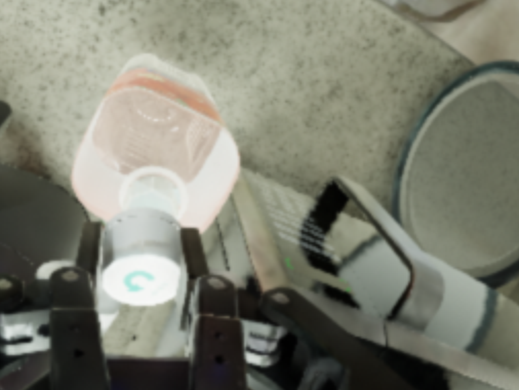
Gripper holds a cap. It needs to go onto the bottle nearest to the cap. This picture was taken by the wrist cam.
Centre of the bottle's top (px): (149, 216)

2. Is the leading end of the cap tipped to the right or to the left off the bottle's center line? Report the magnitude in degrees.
3.0° left

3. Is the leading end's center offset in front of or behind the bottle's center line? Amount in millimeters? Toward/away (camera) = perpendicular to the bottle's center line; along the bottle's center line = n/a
2.9 mm in front

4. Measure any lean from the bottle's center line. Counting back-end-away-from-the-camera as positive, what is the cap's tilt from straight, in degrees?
18.7 degrees

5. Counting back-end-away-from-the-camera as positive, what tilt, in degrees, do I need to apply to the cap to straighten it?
-18.7 degrees
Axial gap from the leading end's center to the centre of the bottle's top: 25.3 mm
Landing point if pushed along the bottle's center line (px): (146, 209)

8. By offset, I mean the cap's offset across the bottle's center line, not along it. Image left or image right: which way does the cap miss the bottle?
Image left
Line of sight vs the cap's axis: 45.3°
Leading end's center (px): (143, 236)
